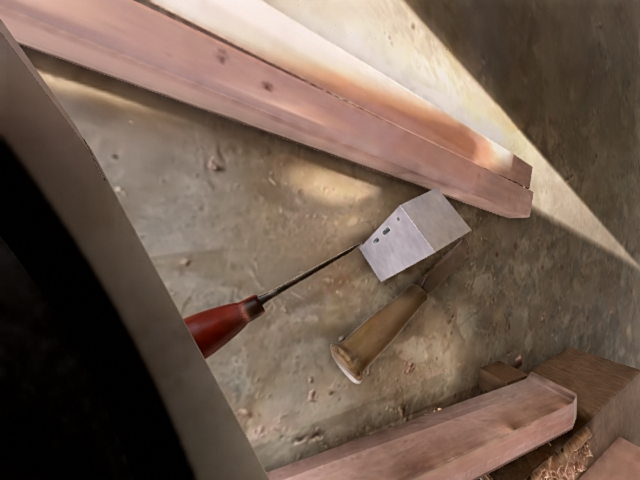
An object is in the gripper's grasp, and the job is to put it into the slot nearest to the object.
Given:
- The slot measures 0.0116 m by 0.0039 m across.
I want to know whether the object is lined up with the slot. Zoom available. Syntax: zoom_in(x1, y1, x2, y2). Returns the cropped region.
zoom_in(300, 200, 410, 310)
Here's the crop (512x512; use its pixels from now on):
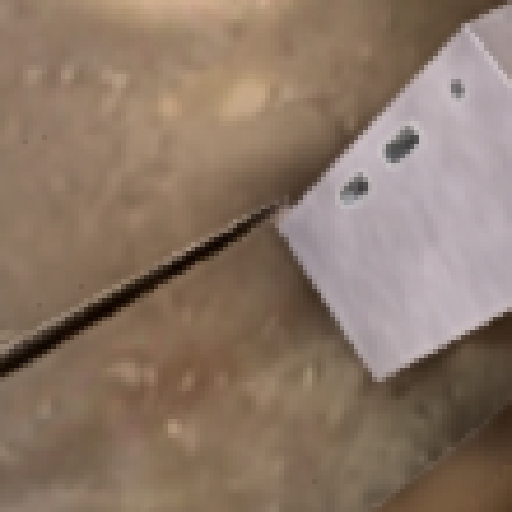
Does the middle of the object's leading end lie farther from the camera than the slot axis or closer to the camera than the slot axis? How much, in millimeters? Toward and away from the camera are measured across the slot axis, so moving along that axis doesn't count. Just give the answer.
0 mm
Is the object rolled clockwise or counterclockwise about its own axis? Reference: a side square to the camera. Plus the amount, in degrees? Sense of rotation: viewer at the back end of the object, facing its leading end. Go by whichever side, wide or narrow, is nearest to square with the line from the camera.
Hard to tell from this view: probably between 15° clockwise and 15° counterclockwise. A closer look or another angle would help.
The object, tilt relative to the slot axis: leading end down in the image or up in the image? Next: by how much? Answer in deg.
1° up
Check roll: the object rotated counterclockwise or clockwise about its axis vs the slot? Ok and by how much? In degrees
Hard to tell from this view: somewhere between 26° clockwise and 4° counterclockwise. I'd look again from closer, or from another side.
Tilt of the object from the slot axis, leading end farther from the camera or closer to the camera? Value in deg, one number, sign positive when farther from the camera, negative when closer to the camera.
-1
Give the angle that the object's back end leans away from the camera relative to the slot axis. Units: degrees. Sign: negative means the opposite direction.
1
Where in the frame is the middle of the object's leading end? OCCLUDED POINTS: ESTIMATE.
(288, 203)
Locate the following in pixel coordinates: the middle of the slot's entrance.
(400, 145)
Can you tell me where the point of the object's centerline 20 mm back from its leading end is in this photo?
(193, 254)
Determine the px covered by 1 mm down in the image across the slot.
5.6
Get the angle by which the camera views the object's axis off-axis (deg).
61
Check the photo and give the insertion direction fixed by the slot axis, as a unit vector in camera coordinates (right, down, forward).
[0.85, -0.40, 0.35]
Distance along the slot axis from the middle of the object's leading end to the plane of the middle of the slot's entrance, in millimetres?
26 mm
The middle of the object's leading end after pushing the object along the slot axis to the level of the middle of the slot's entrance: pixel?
(401, 145)
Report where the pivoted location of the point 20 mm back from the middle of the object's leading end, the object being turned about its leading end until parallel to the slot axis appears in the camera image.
(192, 251)
